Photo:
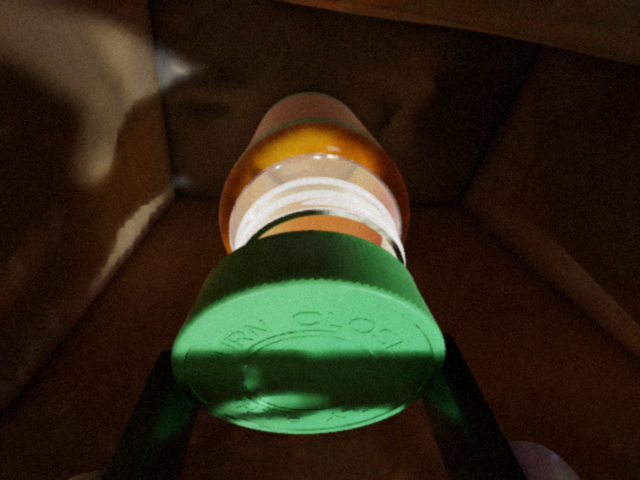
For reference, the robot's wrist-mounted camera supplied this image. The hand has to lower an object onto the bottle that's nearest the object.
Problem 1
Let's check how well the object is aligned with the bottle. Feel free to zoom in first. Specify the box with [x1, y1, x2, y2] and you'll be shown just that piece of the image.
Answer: [100, 90, 490, 480]
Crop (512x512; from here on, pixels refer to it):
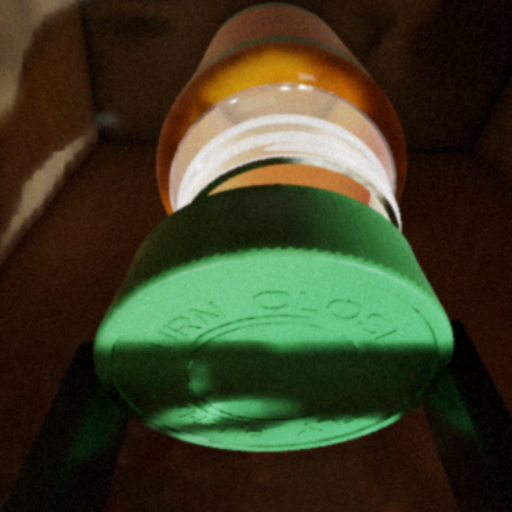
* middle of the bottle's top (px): [290, 258]
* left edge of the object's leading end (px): [134, 309]
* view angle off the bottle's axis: 44°
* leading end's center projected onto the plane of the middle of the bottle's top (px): [275, 266]

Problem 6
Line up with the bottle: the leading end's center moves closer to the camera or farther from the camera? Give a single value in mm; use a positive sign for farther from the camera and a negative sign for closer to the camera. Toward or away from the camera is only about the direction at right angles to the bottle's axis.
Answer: -2.6

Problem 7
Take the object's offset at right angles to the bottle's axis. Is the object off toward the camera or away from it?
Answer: away

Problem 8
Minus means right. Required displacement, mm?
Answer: -4.1 mm

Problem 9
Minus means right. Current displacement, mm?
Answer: 4.1 mm

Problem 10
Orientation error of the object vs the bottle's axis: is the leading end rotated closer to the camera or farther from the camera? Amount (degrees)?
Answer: 0°

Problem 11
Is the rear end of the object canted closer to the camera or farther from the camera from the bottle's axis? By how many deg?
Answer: 0°
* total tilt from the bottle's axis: 1°
